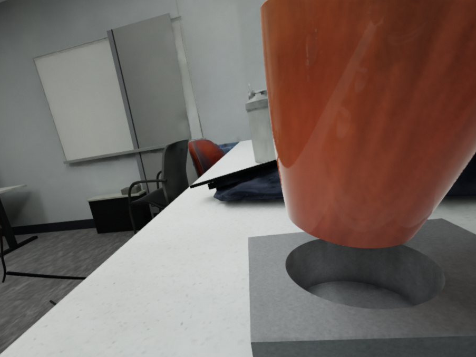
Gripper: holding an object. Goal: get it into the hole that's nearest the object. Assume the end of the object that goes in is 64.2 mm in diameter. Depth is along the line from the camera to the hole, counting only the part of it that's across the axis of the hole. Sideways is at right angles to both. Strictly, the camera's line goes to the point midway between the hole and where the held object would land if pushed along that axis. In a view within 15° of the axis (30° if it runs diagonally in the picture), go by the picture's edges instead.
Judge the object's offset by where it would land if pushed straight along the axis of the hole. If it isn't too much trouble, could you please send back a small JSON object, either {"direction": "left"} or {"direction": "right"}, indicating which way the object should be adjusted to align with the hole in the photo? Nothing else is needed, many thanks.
{"direction": "right"}
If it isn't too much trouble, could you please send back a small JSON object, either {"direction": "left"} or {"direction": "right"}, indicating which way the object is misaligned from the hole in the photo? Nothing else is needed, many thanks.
{"direction": "left"}
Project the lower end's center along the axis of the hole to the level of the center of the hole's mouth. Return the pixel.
(346, 271)
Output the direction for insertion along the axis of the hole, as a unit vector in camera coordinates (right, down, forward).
[0.16, 0.95, 0.26]
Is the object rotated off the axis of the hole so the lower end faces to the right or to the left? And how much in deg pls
left, 10°
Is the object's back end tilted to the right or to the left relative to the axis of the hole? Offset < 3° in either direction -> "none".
right
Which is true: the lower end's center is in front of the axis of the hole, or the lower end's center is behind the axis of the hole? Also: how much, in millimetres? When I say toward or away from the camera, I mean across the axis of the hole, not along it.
in front, 7 mm
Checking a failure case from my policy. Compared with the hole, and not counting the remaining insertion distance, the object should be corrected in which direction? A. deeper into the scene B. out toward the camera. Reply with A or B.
A
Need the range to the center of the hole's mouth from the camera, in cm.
14.9 cm
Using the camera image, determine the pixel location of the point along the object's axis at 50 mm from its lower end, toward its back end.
(369, 94)
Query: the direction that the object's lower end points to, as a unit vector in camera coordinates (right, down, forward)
[0.05, 0.90, 0.43]
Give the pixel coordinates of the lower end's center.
(345, 216)
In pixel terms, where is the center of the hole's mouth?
(355, 264)
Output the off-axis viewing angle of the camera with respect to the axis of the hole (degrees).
60°
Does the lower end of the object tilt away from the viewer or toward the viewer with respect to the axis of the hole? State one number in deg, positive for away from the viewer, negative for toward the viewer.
7
